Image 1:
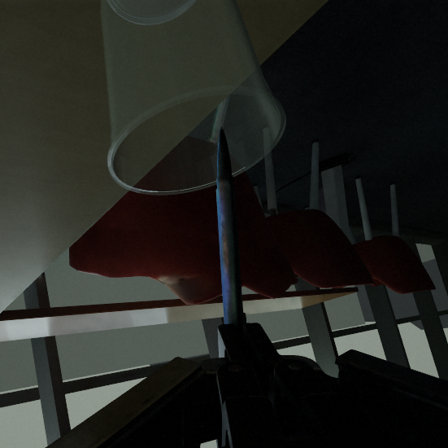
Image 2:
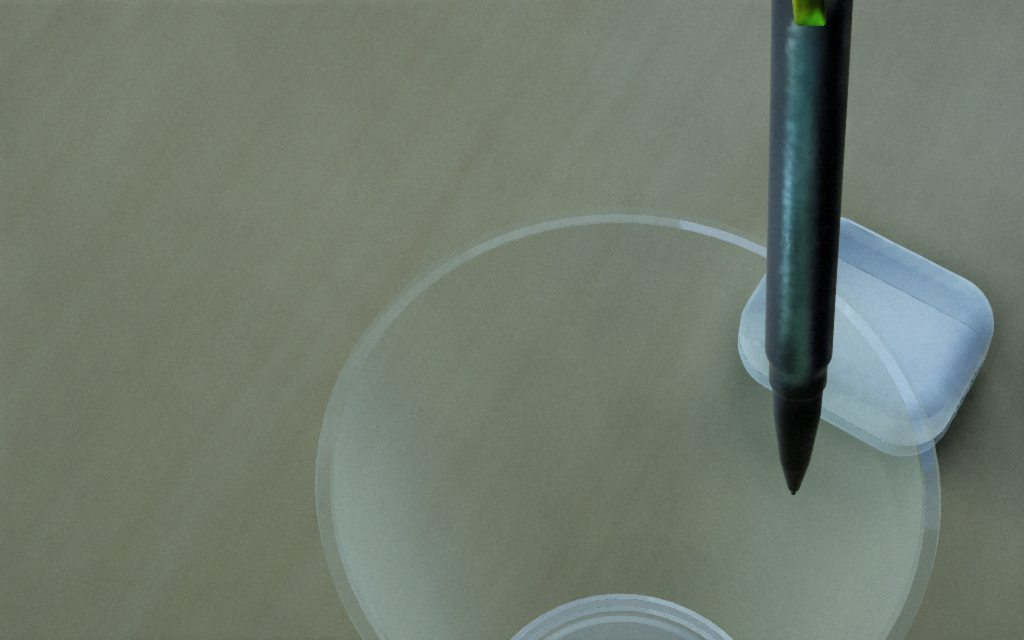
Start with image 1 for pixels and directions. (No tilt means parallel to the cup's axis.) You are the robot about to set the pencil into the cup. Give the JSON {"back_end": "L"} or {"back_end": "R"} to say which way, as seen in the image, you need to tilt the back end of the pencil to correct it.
{"back_end": "R"}

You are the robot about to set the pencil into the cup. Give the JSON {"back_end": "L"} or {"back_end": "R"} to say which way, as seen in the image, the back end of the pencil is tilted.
{"back_end": "L"}

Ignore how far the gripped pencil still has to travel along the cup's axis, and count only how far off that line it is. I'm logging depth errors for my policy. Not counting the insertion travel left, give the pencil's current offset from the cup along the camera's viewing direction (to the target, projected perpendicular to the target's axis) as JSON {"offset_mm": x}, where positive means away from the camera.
{"offset_mm": -19.5}

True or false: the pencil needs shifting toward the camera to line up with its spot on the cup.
False

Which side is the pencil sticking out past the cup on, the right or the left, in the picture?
right

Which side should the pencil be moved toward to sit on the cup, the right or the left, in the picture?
left

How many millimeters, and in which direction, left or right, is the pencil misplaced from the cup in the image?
15.5 mm, right
